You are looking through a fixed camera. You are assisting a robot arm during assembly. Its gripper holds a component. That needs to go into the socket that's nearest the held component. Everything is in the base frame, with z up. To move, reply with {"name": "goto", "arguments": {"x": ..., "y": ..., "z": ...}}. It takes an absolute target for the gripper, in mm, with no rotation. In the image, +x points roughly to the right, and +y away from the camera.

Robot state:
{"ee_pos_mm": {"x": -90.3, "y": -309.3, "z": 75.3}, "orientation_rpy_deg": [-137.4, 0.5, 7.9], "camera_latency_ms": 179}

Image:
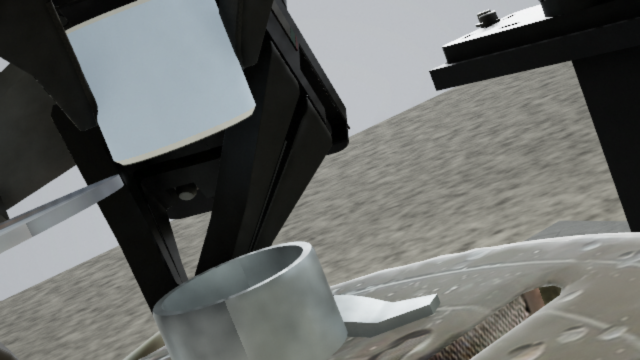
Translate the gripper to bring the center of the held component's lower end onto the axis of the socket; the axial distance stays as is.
{"name": "goto", "arguments": {"x": -92.8, "y": -311.7, "z": 75.3}}
